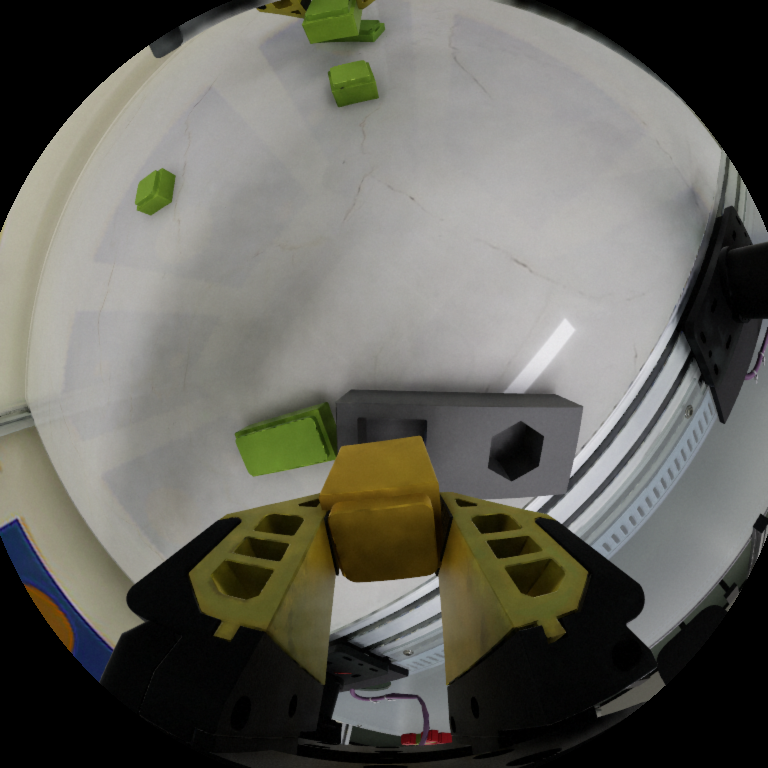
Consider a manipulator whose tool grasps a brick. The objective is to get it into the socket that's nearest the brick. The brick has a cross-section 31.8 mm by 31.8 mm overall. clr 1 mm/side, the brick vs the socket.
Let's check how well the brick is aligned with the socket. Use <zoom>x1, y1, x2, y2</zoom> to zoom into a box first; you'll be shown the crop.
<zoom>250, 360, 480, 590</zoom>
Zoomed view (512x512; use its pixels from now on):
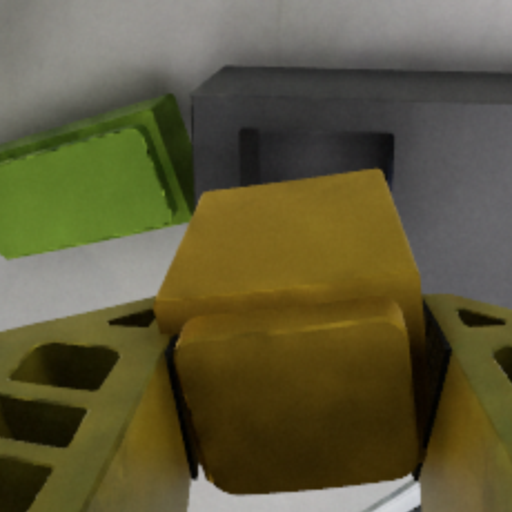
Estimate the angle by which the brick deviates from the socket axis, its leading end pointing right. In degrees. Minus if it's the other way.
-5
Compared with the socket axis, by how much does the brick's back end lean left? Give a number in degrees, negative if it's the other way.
-5
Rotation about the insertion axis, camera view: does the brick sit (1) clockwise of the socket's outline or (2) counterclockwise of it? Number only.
2
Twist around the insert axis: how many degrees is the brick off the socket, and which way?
9°, counterclockwise
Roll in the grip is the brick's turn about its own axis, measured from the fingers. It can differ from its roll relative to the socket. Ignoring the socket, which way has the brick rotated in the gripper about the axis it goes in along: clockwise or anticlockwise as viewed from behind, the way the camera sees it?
anticlockwise
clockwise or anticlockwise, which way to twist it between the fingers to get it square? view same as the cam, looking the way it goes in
clockwise
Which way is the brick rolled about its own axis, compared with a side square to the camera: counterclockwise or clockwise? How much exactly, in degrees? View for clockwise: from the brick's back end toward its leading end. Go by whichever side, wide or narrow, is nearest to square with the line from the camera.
Counterclockwise, 9 degrees
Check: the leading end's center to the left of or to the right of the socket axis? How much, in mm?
0 mm
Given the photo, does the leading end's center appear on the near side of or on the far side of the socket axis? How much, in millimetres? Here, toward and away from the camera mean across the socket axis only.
Near side, 1 mm
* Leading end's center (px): [304, 262]
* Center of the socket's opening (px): [315, 203]
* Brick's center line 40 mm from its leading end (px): [302, 402]
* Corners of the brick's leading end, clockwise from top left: [200, 191], [382, 166], [400, 322], [233, 343]
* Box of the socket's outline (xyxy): [238, 127, 395, 272]
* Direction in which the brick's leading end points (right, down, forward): [0.01, -0.13, 0.99]
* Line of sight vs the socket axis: 23 degrees
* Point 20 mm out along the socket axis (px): [306, 242]
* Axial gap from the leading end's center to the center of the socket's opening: 29 mm
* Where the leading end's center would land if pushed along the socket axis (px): [317, 201]
